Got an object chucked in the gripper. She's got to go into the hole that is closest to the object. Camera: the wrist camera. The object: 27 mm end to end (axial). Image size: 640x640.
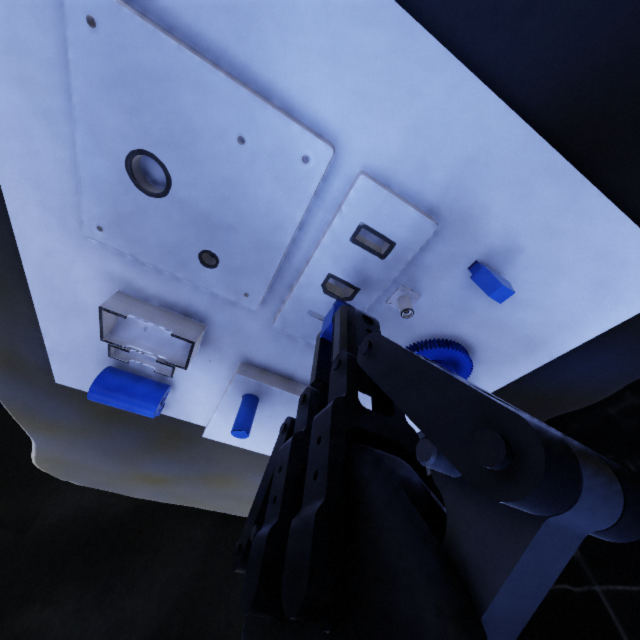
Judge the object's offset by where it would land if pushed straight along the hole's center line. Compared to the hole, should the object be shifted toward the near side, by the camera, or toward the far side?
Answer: Toward the near side, 3.3 mm.
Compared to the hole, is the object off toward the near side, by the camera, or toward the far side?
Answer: Toward the far side, 3.3 mm.
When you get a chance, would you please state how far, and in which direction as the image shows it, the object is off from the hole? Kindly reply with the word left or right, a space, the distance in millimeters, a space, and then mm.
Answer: right 4.5 mm
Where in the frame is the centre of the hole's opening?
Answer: (338, 289)
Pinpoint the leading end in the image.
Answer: (346, 309)
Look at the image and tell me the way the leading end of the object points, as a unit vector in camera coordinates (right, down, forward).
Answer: [0.14, -0.61, 0.78]
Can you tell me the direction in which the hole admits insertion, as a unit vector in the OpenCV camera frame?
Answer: [0.07, -0.65, 0.76]
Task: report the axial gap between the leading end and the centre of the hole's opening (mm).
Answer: 16.4
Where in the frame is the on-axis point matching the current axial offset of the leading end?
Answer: (338, 304)
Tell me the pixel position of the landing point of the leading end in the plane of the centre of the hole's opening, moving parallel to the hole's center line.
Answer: (345, 293)
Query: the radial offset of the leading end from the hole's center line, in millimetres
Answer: 5.6
